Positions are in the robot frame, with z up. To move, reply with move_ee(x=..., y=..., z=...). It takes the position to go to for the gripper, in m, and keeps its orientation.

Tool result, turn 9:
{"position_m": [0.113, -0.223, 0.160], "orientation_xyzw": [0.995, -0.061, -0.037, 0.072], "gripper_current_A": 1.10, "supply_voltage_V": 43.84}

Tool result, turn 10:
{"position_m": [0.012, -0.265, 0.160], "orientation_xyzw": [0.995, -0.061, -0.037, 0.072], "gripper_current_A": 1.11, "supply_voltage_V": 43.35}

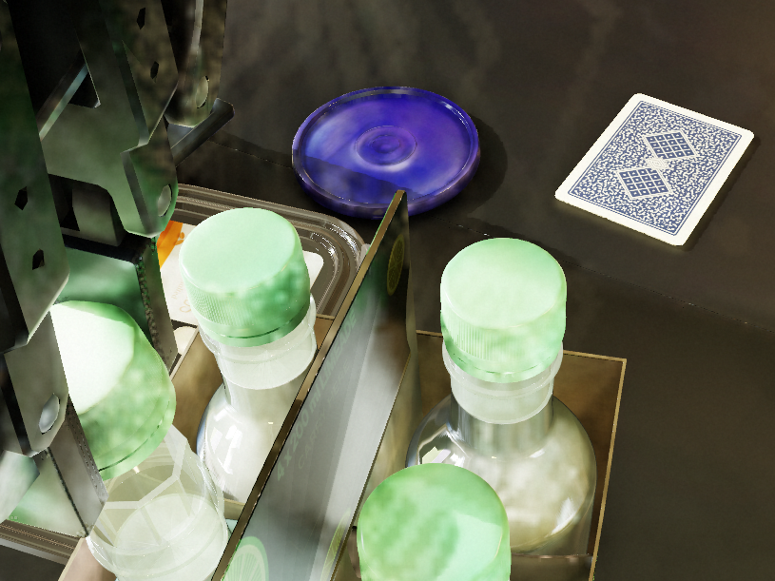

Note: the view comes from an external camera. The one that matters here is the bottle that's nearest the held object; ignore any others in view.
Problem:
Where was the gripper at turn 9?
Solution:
[0.113, -0.223, 0.160]

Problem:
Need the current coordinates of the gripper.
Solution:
[0.012, -0.265, 0.160]

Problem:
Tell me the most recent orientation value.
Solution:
[0.995, -0.061, -0.037, 0.072]

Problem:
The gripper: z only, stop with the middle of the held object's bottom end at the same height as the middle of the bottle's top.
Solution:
move_ee(x=0.012, y=-0.265, z=0.150)
